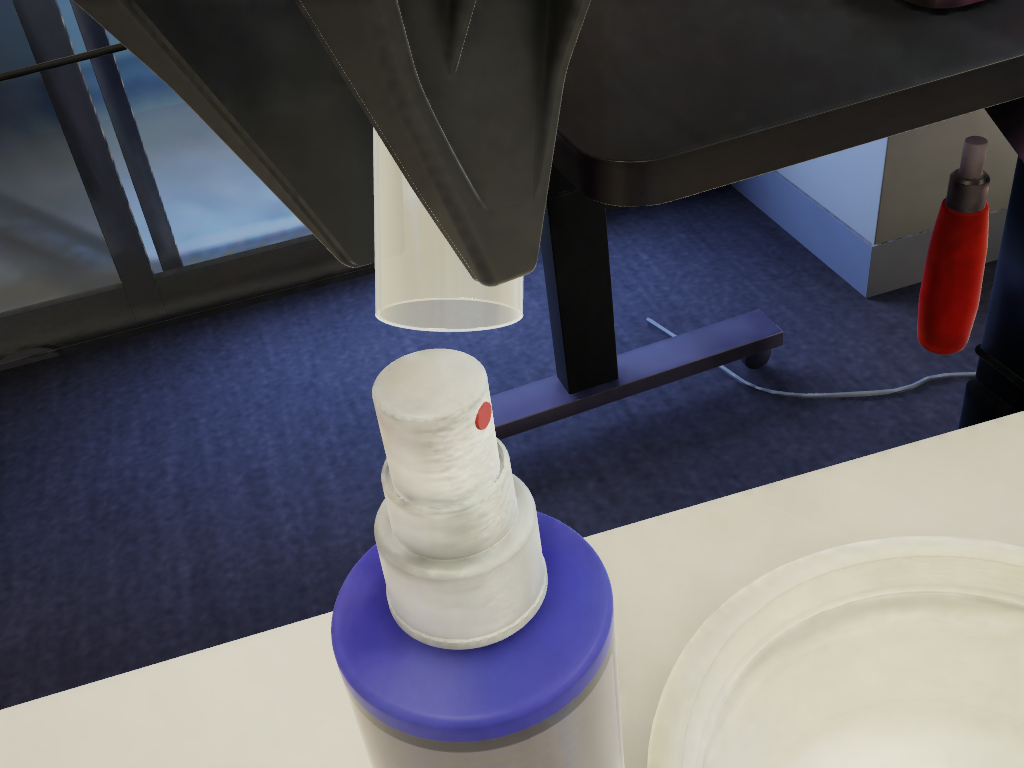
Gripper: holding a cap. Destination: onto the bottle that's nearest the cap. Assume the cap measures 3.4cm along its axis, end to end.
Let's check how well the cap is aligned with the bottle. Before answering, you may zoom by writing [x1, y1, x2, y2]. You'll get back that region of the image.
[280, 180, 580, 480]
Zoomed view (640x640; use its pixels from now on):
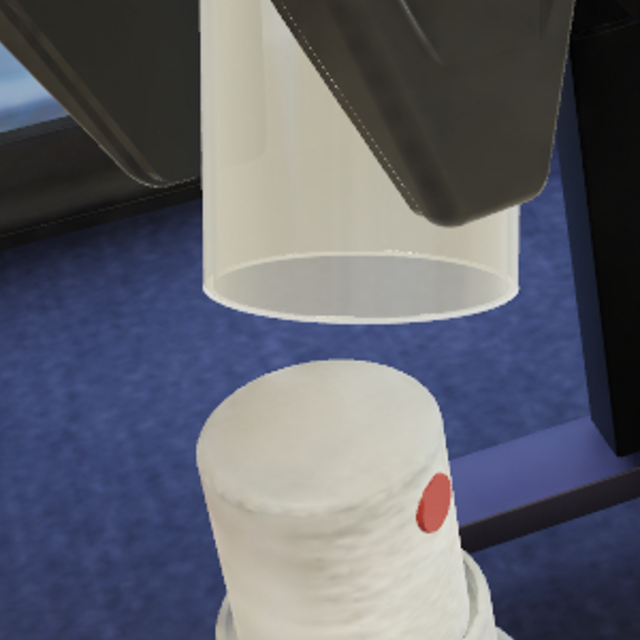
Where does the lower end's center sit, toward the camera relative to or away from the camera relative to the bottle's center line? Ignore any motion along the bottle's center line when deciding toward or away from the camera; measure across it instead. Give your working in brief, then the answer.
Lower end at (361, 287), bottle at (317, 426)
Gap along the axis ≈ 6.2 mm
Pushed straight on, it lands at (374, 358)
Its miss has a component of 57.2 px away from the camera
Scale that way ≈ 8.18 px/mm
Offset = 57.2 / 8.18 = 7.0 mm
Answer: away
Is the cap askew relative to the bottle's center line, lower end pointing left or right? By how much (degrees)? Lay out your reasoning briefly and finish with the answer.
Lower end at (361, 287)
10 mm back along its center line: (361, 146)
If it were straight, that would be at (340, 165)
The difference has a component of 25.6 px right
At about 14.57 px/mm, that's 25.6 / 14.57 = 1.8 mm
Its top leans asin(1.8 / 10) = 10° that way, so its lower end points left
Answer: left, 10°
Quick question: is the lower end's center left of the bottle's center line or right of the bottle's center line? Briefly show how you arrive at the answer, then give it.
Lower end at (361, 287), bottle at (317, 426)
Gap along the axis ≈ 6.2 mm
Pushed straight on, it lands at (374, 358)
Its miss has a component of 68.3 px right
Scale that way ≈ 14.09 px/mm
Offset = 68.3 / 14.09 = 4.8 mm
Answer: right
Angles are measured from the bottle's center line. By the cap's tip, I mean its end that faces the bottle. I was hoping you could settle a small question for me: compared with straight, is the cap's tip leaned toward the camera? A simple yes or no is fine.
Yes
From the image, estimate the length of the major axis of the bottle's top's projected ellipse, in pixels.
248 px
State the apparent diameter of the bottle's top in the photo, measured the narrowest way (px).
147 px
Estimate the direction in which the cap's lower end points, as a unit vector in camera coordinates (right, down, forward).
[-0.02, 0.96, 0.29]
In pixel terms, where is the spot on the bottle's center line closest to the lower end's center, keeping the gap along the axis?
(303, 354)
